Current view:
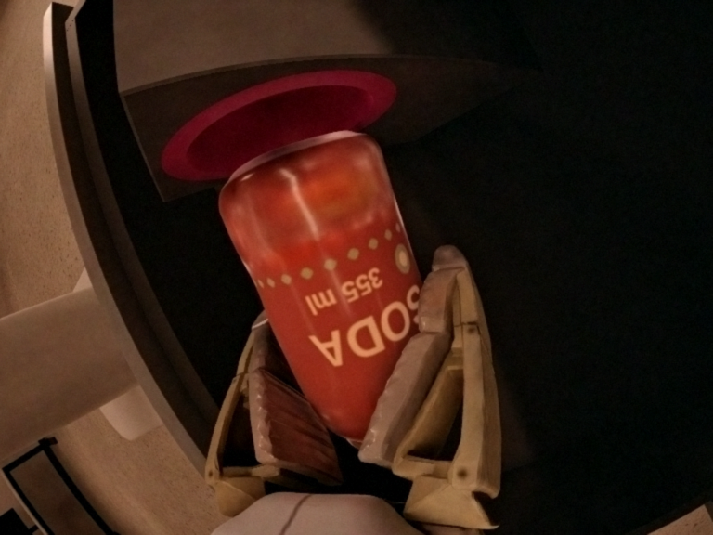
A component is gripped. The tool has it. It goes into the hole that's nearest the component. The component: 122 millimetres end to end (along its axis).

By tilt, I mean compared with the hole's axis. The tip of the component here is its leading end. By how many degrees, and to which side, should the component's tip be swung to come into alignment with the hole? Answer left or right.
3 degrees, right
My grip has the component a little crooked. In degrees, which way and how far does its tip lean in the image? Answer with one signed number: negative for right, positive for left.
3°
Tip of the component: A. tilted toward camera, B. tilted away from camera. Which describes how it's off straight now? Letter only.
A
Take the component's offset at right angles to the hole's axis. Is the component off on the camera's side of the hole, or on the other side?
the other side
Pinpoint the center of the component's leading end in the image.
[290, 155]
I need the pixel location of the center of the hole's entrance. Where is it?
[280, 134]
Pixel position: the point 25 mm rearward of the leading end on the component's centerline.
[313, 214]
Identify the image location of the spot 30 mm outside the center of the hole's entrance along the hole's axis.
[307, 215]
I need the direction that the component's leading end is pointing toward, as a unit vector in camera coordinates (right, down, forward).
[-0.35, -0.92, -0.19]
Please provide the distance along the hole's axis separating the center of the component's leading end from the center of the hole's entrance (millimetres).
4.4 mm
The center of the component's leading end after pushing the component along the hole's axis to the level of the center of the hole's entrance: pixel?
[287, 145]
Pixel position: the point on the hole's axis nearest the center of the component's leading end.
[284, 145]
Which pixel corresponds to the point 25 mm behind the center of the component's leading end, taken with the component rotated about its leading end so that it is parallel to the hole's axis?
[310, 215]
